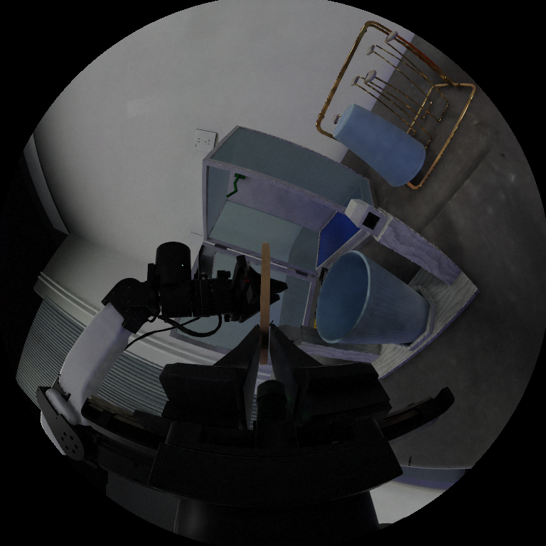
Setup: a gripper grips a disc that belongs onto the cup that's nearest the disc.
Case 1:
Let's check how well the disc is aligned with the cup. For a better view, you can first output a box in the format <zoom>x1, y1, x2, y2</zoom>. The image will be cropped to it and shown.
<zoom>170, 220, 370, 420</zoom>
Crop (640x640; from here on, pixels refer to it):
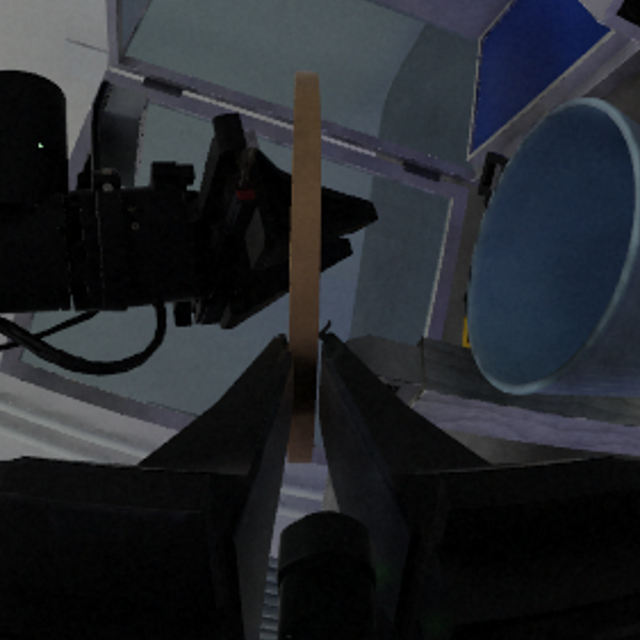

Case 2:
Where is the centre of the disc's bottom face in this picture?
(311, 267)

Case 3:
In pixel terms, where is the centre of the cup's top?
(538, 241)

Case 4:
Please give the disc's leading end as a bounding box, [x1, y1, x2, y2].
[305, 72, 321, 463]

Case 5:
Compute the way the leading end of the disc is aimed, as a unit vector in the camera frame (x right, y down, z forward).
[1.00, 0.03, 0.06]

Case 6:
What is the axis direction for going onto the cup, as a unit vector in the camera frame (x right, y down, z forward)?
[0.94, 0.30, 0.16]

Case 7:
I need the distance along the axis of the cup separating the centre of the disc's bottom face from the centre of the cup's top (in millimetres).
51.6

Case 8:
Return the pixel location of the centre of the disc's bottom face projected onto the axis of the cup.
(359, 184)

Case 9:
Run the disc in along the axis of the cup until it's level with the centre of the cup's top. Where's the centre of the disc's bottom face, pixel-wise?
(468, 310)

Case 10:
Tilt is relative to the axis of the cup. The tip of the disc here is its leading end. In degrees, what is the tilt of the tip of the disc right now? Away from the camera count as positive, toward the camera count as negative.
-7°

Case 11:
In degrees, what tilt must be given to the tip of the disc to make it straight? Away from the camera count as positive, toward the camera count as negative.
+7°

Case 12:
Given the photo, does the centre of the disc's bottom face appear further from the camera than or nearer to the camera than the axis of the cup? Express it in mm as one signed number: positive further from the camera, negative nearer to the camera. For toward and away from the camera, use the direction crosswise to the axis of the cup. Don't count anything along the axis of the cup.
30.0

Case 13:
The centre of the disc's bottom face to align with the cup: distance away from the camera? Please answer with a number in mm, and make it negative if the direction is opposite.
-30.0

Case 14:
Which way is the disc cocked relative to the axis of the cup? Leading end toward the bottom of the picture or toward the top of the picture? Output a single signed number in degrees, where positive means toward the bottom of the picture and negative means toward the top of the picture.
-16
